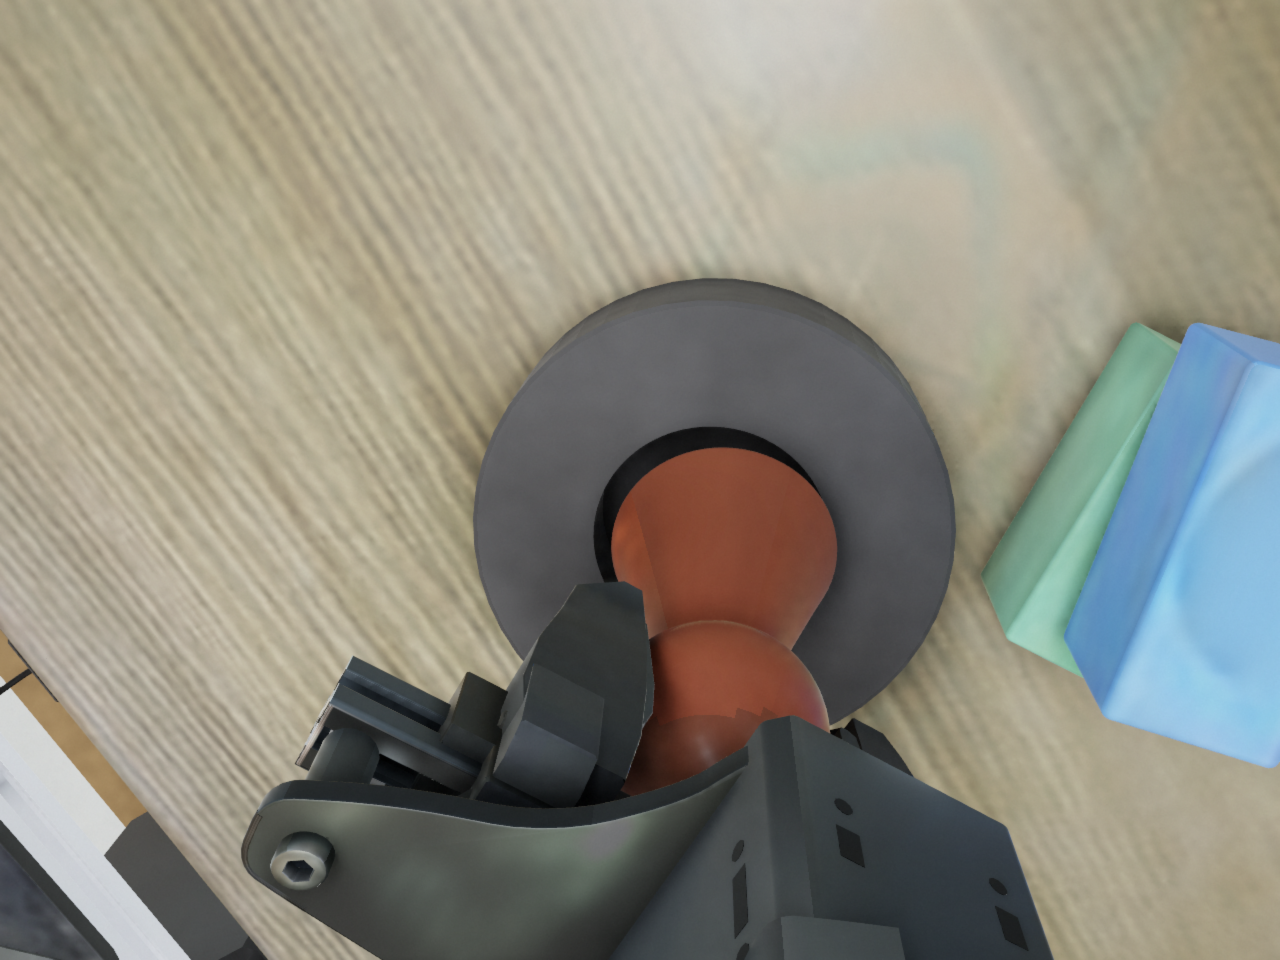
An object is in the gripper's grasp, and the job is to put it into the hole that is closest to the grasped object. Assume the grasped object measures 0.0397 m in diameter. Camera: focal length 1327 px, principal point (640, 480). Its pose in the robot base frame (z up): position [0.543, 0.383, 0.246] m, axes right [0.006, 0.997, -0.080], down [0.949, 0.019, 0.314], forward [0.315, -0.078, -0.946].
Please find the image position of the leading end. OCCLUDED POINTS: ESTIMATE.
(723, 547)
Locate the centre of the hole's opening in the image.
(710, 540)
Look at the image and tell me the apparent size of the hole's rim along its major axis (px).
237 px
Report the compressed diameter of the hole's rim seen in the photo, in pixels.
219 px
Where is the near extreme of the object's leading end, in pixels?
(731, 444)
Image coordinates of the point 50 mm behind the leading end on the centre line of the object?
(714, 709)
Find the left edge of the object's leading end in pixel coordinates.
(612, 539)
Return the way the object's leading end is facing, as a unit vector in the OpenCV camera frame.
[0.08, -0.42, 0.90]
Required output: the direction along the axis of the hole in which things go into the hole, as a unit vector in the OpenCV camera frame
[0.08, -0.31, 0.95]
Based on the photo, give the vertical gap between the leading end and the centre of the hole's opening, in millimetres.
4.2 mm
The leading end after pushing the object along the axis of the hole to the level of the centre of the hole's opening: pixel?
(724, 538)
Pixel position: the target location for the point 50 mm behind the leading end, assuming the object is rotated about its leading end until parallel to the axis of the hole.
(716, 674)
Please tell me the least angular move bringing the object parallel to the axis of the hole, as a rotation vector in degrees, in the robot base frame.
[0, -6, 0]
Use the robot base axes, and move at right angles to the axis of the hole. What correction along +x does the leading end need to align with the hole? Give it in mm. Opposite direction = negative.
0.3
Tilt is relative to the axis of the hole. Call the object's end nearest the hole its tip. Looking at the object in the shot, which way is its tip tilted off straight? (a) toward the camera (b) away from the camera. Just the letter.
a
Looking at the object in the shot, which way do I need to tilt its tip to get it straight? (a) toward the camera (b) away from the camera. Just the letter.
b
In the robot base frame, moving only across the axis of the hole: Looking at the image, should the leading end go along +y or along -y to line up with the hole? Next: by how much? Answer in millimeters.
-y, 2.4 mm
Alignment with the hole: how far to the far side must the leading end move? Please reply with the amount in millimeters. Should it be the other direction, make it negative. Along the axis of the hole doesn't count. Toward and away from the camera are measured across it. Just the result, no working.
0.5
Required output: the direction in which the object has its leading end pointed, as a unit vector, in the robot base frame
[-0.11, 0.00, -0.99]
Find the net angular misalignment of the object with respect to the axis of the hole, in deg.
6 degrees
